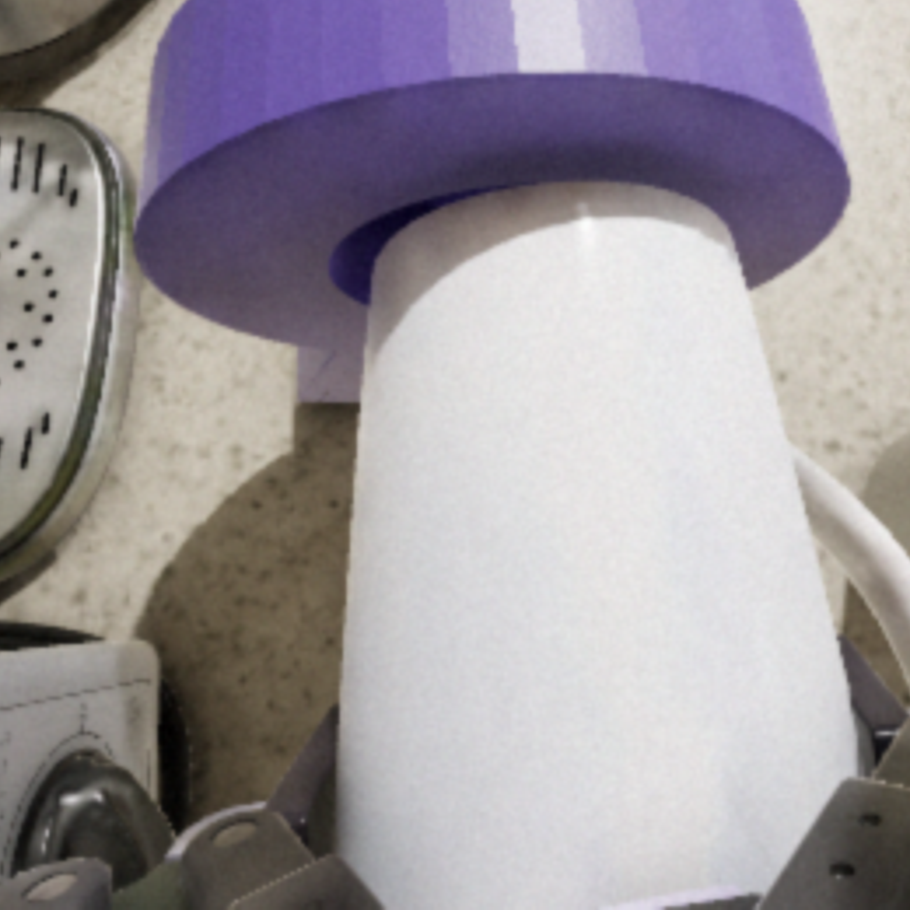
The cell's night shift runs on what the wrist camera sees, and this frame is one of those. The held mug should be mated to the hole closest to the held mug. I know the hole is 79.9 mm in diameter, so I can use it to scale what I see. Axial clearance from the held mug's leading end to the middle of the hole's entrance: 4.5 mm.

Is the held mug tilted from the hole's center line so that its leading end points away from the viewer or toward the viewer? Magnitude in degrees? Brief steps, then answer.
If it were straight, the held mug would be seen about 68° from end-on
It's seen about 68° from end-on
Its tail end leans 68 - 68 = 0°
So: 0 degrees

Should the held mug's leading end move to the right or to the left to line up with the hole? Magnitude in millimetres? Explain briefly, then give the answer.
Leading end at [555, 252], hole at [517, 264]
Gap along the axis ≈ 4.5 mm
Pushed straight in, it lands at [553, 232]
Its miss has a component of 38.8 px to the right
Scale that way ≈ 4.66 px/mm
Offset = 38.8 / 4.66 = 8.3 mm
So: Left, 8.3 mm

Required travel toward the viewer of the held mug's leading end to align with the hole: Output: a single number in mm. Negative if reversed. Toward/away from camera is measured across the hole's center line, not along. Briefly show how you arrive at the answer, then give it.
Leading end at [555, 252], hole at [517, 264]
Gap along the axis ≈ 4.5 mm
Pushed straight in, it lands at [553, 232]
Its miss has a component of 28.1 px toward the viewer
Scale that way ≈ 1.74 px/mm
Offset = 28.1 / 1.74 = 16.1 mm
So: -16.1

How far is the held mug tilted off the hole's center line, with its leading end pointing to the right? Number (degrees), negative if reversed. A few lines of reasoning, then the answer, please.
Leading end at [555, 252]
50 mm back along its center line: [579, 507]
If it were straight, that would be at [583, 506]
The difference has a component of 4.7 px to the left
At about 5.54 px/mm, that's 4.7 / 5.54 = 0.8 mm
Its tail end leans asin(0.8 / 50) = 1° that way, so its leading end points to the right
So: 1

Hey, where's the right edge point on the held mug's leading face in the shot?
[719, 237]

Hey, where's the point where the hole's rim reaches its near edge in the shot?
[504, 185]

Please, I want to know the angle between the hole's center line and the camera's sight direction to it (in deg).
69 degrees
